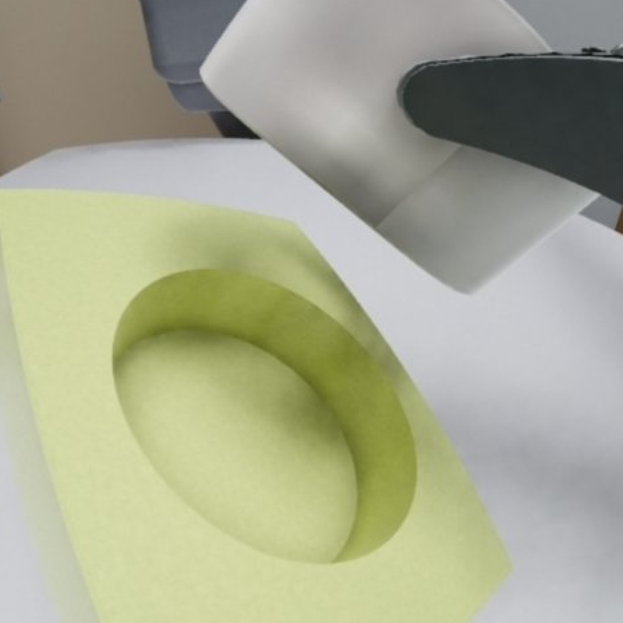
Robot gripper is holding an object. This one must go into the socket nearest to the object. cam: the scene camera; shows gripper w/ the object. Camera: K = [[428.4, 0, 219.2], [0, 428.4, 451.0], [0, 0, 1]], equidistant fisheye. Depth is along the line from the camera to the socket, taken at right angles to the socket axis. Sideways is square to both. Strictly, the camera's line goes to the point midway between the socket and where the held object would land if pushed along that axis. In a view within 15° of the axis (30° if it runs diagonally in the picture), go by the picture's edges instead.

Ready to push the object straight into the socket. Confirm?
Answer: Not yet. Swing the object's back end 6° left, pivoting on its leading end. Shift the object 15.5 mm right and 21.7 mm closer to the camera. Then guide it straight in.
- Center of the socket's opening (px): [289, 388]
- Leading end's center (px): [353, 164]
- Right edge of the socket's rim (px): [415, 491]
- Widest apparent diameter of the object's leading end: 354 px
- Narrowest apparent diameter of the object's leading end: 57 px
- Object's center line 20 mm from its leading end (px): [425, 89]
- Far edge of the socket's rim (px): [331, 316]
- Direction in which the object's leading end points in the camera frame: [-0.50, 0.43, 0.75]
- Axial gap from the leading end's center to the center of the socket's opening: 34.2 mm
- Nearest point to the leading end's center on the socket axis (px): [418, 245]
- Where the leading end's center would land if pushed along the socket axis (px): [263, 292]
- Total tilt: 6°
